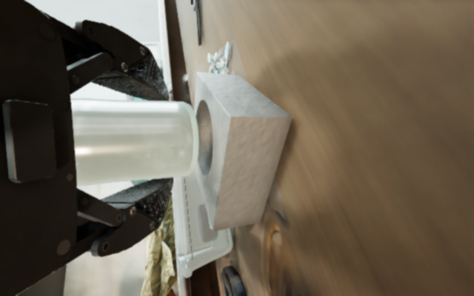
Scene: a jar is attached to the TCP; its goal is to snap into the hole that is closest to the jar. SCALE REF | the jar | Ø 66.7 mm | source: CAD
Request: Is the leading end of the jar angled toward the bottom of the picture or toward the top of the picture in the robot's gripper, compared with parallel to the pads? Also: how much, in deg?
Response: 0 degrees
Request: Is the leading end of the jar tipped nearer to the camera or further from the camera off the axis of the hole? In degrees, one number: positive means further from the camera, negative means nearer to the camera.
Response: 4
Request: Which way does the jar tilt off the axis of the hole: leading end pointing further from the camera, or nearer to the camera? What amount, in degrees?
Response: 4 degrees further
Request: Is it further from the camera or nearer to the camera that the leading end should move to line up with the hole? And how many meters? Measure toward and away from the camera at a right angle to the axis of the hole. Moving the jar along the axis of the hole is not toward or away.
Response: Hard to tell from this view: somewhere between 0.013 m nearer and 0.003 m further. I'd look again from closer, or from another side.
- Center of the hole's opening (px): (202, 138)
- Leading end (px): (190, 139)
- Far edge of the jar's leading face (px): (183, 139)
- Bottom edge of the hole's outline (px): (204, 176)
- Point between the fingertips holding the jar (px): (170, 139)
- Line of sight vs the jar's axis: 76 degrees
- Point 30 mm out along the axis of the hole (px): (167, 139)
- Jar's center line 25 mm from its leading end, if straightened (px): (162, 139)
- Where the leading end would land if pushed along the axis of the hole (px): (200, 138)
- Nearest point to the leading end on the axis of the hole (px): (192, 138)
